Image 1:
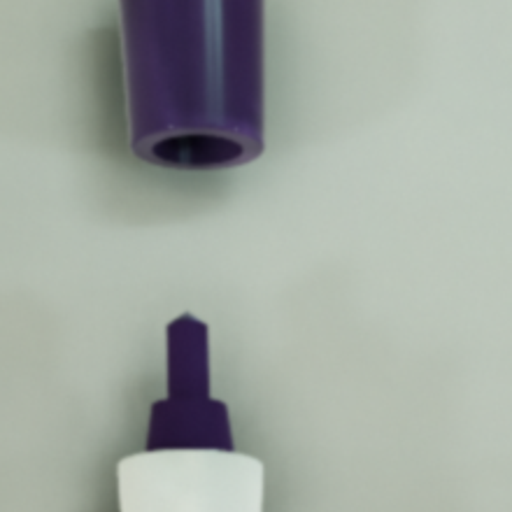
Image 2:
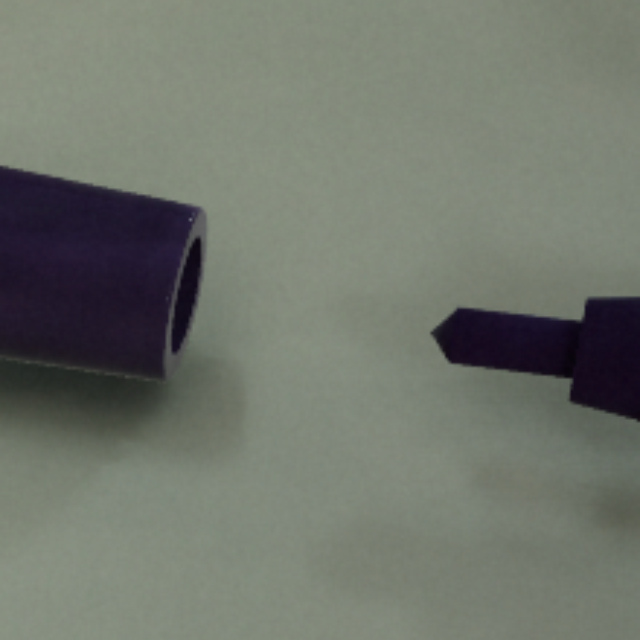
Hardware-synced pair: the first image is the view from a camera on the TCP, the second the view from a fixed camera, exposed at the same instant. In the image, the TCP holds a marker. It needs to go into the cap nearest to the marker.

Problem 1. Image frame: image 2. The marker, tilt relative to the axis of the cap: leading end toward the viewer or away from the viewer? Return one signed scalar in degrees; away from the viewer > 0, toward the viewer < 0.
2

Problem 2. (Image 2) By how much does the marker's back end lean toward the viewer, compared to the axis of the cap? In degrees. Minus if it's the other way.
2

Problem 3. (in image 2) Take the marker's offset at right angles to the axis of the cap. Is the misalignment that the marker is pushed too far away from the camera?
No

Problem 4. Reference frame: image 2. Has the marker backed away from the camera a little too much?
No
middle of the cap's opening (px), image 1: [197, 150]
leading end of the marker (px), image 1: [186, 311]
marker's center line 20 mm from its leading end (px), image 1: [190, 471]
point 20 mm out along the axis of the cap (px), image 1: [201, 301]
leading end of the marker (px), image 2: [430, 332]
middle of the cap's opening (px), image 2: [186, 295]
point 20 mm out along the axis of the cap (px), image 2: [408, 334]
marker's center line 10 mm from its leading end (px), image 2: [552, 346]
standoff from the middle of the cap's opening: 21.9 mm
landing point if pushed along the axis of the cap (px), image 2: [182, 289]
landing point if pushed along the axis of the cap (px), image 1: [182, 143]
